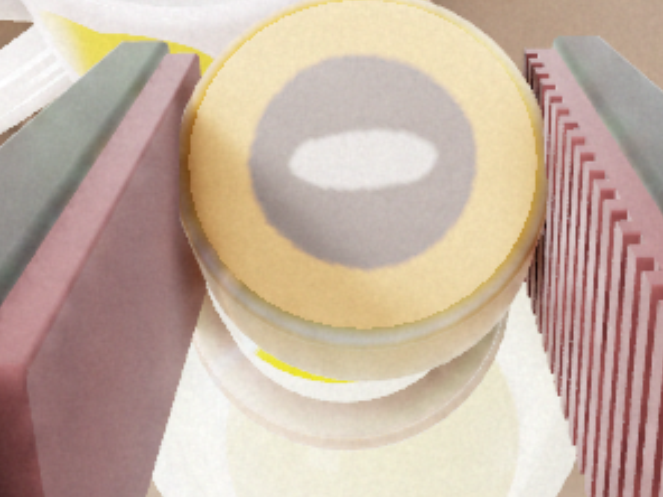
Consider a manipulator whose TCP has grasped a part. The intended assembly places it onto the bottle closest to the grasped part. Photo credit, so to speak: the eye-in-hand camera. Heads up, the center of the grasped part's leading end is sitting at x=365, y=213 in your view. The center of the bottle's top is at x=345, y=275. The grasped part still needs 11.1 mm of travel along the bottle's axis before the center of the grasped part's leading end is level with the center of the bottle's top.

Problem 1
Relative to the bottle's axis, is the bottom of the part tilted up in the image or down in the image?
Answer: Down

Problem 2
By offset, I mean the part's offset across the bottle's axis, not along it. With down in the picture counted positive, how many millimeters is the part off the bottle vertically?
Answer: -3 mm

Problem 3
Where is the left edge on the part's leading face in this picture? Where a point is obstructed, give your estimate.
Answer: x=192, y=212

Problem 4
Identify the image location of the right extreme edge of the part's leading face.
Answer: x=537, y=215

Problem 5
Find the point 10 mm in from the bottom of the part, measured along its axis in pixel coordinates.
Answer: x=364, y=175

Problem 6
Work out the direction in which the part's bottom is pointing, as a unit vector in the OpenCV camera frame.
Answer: [-0.03, 0.20, 0.98]

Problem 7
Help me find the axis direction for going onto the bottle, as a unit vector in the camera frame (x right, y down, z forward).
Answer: [-0.01, 0.16, 0.99]

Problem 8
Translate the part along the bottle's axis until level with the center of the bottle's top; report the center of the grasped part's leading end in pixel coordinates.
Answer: x=368, y=244
